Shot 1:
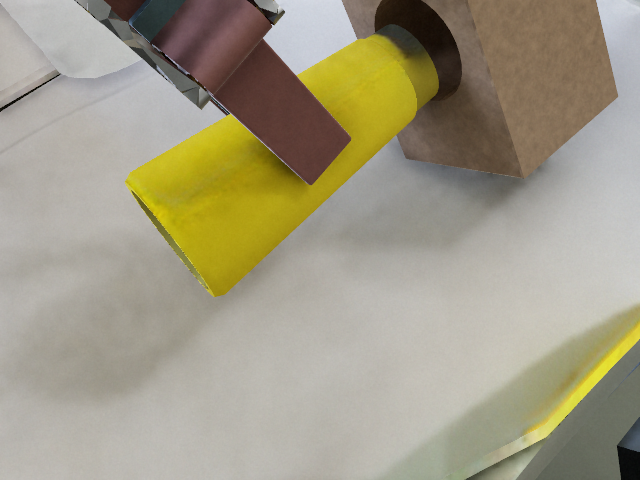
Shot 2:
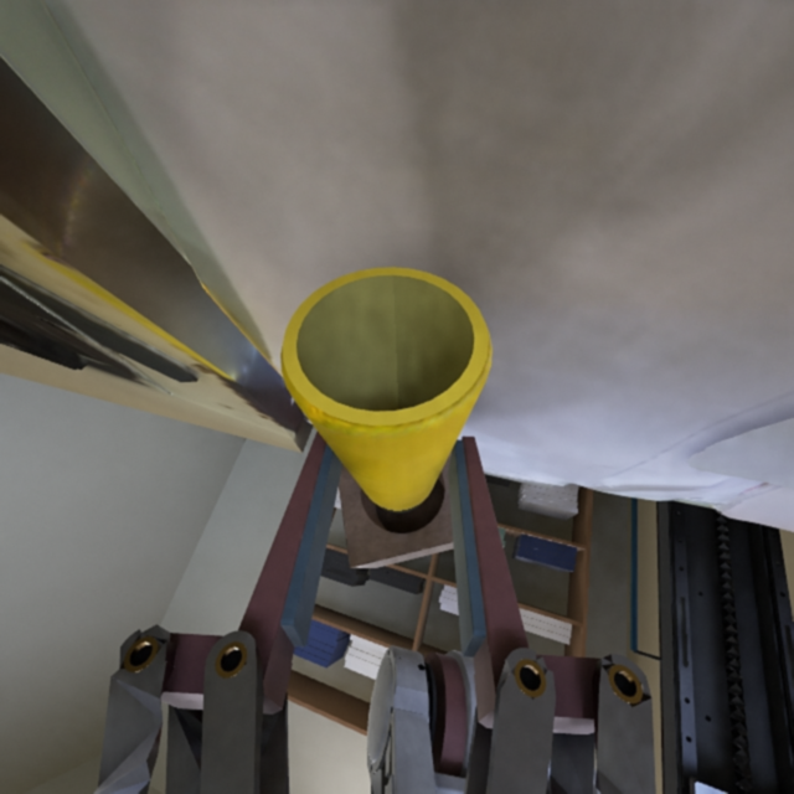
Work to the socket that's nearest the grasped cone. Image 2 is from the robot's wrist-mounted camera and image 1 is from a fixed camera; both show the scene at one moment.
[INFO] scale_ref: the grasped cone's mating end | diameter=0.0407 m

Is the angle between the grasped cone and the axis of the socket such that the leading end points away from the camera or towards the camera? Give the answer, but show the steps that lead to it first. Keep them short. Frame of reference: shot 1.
Leading end at [409, 61]
50 mm back along its center line: [307, 137]
If it were straight, that would be at [312, 131]
The difference has a component of 8.8 px away from the camera
At about 1.19 px/mm, that's 8.8 / 1.19 = 7.4 mm
Its rear end leans asin(7.4 / 50) = 9° that way, so its leading end points towards the camera
=> Towards
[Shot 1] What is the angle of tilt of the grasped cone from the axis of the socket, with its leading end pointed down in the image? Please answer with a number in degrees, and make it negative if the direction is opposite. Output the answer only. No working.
-1
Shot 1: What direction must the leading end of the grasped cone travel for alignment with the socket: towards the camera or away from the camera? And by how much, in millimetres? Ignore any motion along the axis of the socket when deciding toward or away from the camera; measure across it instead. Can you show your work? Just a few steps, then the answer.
Shot 1: leading end at [409, 61], socket at [416, 49]
Shot 2: leading end at [398, 481], socket at [401, 487]
Let g be the gap along the axis, d the offset away from shot 1's camera, and s the offset downward in shot 1
s ≈ 2.4 mm
In shot 1 it looks 4.8 mm out along the axis: 0.81 g + 0.58 d = 4.8
In shot 2 it looks 0.6 mm across the axis (right is positive): 1.0 d - 0.01 s = 0.6
Solving: g = 5.5 mm, d = 0.6 mm
=> Towards, 0.6 mm
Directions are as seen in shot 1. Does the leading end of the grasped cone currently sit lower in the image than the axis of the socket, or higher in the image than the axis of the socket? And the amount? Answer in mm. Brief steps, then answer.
Leading end at [409, 61], socket at [416, 49]
Gap along the axis ≈ 5.4 mm
Pushed straight in, it lands at [418, 55]
Its miss has a component of 6.3 px down in the image
Scale that way ≈ 2.64 px/mm
Offset = 6.3 / 2.64 = 2.4 mm
=> Lower, 2.4 mm
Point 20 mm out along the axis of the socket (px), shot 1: [379, 75]
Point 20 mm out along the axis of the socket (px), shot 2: [396, 479]
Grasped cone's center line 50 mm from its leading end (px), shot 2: [395, 440]
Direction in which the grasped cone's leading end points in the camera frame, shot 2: [0.04, 0.52, 0.85]
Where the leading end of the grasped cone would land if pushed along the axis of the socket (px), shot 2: [400, 483]
